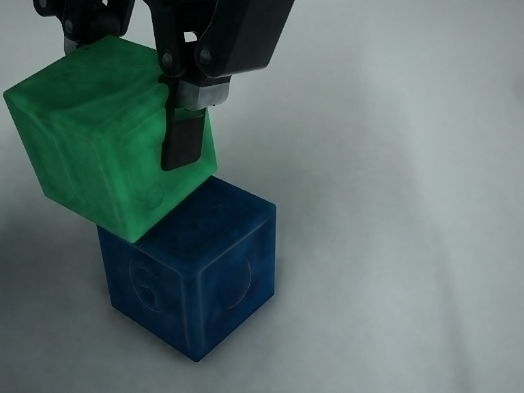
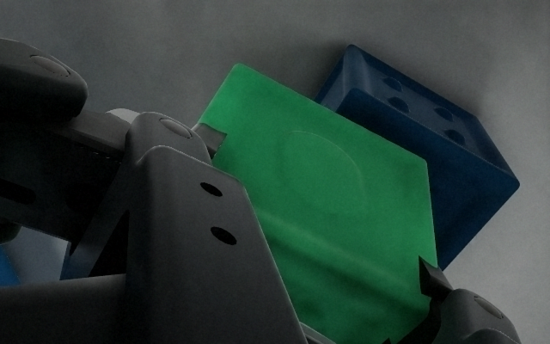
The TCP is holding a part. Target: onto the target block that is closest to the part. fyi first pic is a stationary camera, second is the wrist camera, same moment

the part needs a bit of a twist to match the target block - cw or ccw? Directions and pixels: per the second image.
cw

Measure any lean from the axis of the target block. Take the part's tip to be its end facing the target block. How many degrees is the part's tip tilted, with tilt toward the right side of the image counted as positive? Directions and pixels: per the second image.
4°

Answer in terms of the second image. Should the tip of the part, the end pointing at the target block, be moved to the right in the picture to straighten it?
No

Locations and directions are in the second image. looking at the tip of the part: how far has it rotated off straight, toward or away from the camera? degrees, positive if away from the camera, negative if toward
-7°

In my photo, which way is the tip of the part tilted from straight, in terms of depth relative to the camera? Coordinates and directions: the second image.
Toward the camera

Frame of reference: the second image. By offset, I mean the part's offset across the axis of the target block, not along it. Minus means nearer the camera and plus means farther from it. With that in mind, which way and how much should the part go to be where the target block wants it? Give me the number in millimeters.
+9.9 mm

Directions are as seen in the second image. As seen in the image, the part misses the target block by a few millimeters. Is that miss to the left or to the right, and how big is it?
To the left, 26.2 mm
